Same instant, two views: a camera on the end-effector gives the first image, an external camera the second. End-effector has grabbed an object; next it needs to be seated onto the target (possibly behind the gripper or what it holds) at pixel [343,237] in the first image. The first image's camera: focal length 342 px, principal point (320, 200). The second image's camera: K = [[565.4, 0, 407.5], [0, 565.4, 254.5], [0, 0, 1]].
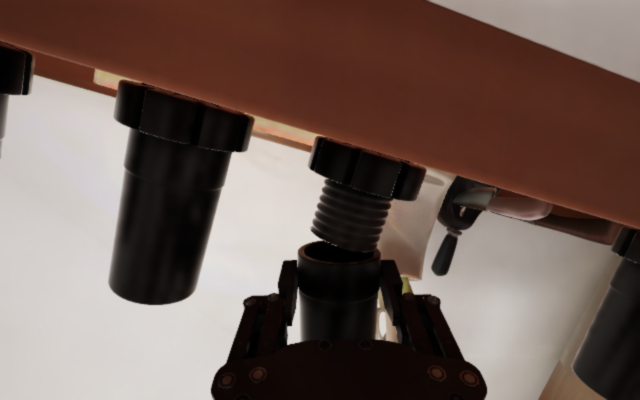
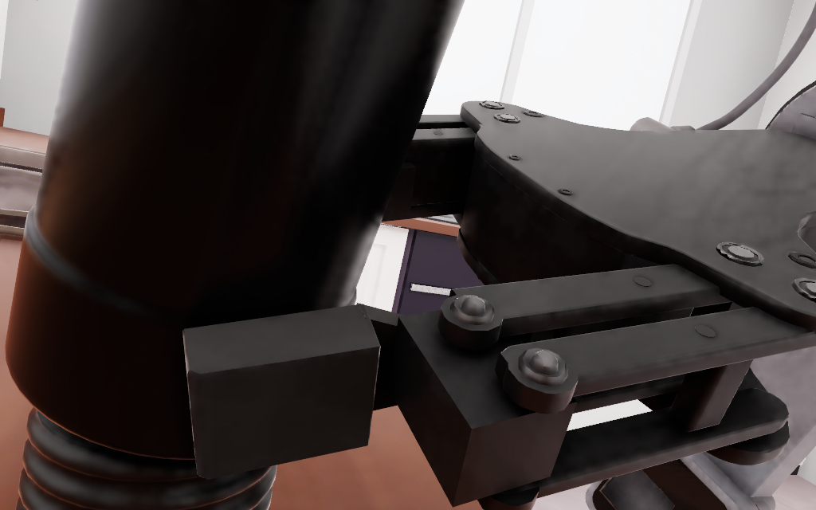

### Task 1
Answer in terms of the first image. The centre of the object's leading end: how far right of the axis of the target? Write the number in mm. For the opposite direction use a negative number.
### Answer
0.0

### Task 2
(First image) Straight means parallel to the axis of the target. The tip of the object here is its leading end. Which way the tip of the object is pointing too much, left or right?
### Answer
It points too much to the left.
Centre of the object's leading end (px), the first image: (339, 250)
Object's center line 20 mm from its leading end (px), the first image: (338, 286)
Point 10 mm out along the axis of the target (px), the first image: (337, 254)
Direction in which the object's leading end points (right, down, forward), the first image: [0.01, -0.99, -0.16]
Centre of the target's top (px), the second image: (170, 400)
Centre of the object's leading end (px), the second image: (179, 353)
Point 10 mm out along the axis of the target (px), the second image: (181, 337)
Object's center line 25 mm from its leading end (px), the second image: (223, 203)
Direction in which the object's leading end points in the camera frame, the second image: [-0.37, 0.87, 0.33]
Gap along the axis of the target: 7.6 mm
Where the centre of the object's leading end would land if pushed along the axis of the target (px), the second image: (171, 400)
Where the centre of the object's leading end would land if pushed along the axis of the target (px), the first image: (343, 237)
